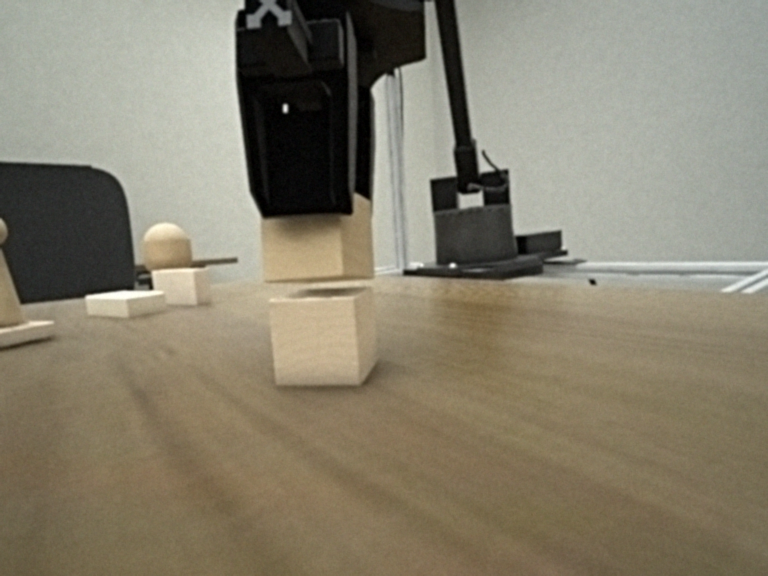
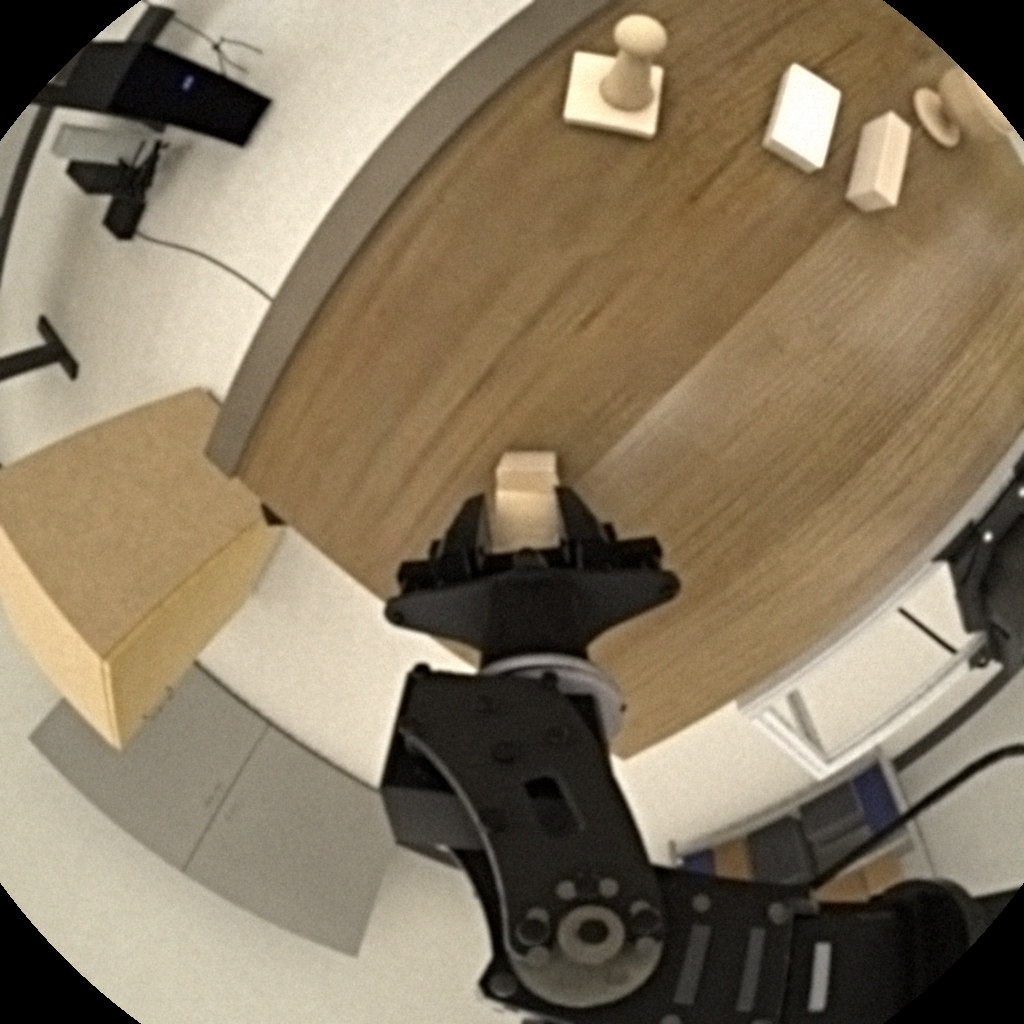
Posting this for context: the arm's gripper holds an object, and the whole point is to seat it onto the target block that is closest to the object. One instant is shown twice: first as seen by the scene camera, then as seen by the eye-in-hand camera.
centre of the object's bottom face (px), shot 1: (322, 280)
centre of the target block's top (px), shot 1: (324, 292)
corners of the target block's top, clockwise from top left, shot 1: (267, 300), (299, 289), (373, 285), (354, 296)
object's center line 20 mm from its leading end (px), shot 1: (319, 221)
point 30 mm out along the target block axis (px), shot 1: (317, 202)
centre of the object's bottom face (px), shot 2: (524, 498)
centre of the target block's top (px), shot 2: (525, 495)
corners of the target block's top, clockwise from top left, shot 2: (496, 469), (553, 469), (554, 521), (499, 520)
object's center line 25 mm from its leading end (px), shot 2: (526, 520)
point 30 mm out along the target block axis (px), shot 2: (519, 522)
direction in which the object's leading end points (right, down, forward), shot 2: [0.00, -0.42, 0.91]
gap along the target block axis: 4.0 mm
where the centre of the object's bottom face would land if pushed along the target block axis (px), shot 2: (525, 495)
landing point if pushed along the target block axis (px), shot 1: (323, 292)
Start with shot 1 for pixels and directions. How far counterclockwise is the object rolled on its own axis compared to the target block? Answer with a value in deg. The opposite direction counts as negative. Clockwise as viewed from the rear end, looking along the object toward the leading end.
-8.5
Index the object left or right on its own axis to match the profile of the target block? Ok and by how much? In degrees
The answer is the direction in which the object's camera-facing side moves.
right, 8.5 deg
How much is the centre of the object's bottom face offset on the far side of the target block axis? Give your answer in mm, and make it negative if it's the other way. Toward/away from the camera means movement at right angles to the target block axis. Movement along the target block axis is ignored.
-0.1
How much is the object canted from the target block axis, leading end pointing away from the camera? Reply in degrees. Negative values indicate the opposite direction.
-7.4
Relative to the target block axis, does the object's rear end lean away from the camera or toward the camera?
away
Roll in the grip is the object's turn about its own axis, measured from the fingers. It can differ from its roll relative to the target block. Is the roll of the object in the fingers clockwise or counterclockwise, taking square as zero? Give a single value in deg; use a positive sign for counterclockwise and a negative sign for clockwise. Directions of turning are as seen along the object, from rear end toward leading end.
-12.3
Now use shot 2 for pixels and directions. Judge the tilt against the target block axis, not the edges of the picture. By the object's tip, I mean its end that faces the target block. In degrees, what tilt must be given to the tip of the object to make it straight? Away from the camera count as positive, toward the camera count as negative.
-2.7°
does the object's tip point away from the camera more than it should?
yes
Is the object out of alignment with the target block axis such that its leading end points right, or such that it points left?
left
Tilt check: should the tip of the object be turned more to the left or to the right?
right
